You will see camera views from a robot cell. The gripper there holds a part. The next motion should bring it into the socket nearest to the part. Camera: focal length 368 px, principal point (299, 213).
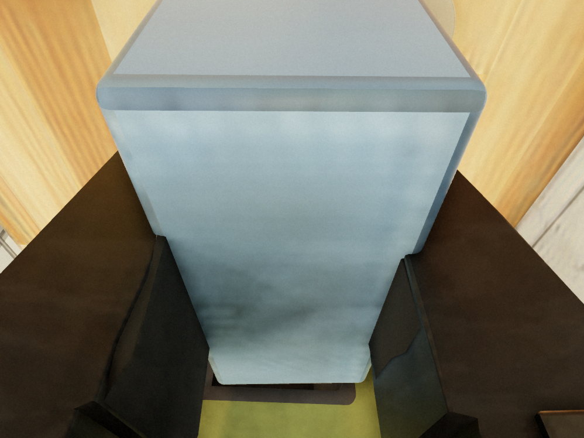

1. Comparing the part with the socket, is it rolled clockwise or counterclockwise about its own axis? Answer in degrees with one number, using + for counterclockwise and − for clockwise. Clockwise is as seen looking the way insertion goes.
1.0

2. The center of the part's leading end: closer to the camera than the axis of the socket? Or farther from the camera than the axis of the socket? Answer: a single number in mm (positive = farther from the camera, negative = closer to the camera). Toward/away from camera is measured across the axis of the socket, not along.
-1.7

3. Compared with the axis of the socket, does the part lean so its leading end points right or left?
right

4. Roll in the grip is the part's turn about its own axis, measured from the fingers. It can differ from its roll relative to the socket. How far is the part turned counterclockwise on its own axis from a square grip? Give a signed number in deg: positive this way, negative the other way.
-0.7

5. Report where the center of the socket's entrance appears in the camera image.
(274, 317)

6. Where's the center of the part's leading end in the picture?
(291, 315)

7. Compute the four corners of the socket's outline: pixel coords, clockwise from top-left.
(218, 257), (334, 266), (343, 391), (195, 385)

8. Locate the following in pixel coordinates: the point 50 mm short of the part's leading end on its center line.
(294, 107)

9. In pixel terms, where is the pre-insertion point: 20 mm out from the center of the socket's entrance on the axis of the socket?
(283, 268)

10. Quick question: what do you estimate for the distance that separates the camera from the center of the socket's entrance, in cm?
8.8 cm

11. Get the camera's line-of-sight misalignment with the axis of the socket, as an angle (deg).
26.9°

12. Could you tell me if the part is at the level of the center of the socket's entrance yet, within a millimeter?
no

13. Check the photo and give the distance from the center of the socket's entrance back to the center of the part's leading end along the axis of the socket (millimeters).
5.9 mm

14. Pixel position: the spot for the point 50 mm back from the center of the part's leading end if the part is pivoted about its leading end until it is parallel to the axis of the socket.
(343, 112)

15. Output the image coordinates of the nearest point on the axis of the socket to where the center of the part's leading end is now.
(276, 305)

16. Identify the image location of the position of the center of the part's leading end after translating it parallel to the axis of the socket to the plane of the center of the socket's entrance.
(288, 327)

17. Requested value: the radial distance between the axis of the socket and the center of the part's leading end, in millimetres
4.0 mm
